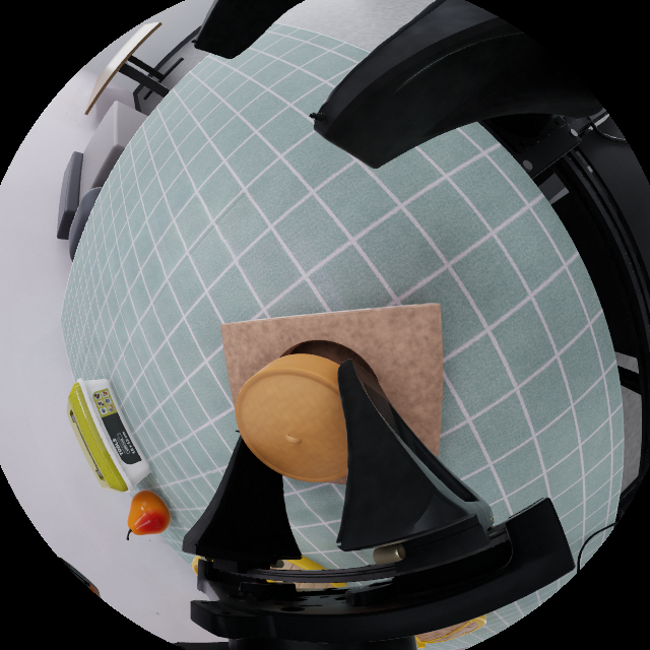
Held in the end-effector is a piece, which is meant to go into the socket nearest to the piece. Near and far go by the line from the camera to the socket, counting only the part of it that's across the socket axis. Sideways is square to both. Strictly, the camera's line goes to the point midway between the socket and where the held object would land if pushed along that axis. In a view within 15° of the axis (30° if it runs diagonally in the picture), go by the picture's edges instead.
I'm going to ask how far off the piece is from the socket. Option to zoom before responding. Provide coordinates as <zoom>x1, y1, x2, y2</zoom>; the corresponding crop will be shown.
<zoom>220, 290, 430, 500</zoom>
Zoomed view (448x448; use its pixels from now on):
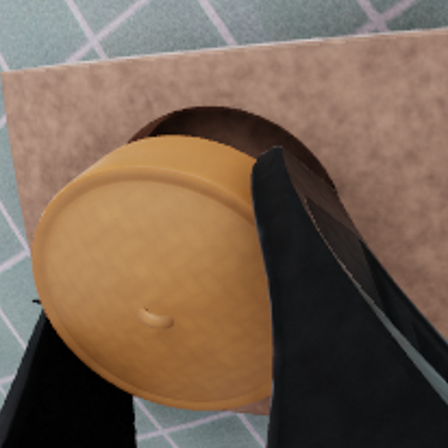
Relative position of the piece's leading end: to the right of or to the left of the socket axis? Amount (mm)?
0.2 mm left
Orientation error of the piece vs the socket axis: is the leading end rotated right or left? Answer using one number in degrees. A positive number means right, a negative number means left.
-6
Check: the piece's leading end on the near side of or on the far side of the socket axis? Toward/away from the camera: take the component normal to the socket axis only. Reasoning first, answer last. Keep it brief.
Leading end at (188, 263), socket at (216, 233)
Gap along the axis ≈ 11.8 mm
Pushed straight in, it lands at (206, 243)
Its miss has a component of 14.7 px to the far side
Scale that way ≈ 3.49 px/mm
Offset = 14.7 / 3.49 = 4.2 mm
Answer: Far side
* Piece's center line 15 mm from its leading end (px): (167, 299)
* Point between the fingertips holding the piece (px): (173, 252)
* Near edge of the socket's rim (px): (296, 138)
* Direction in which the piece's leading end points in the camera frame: [0.24, -0.19, 0.95]
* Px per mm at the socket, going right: 4.1
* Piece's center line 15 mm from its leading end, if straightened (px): (161, 293)
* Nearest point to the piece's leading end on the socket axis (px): (199, 252)
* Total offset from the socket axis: 4.2 mm
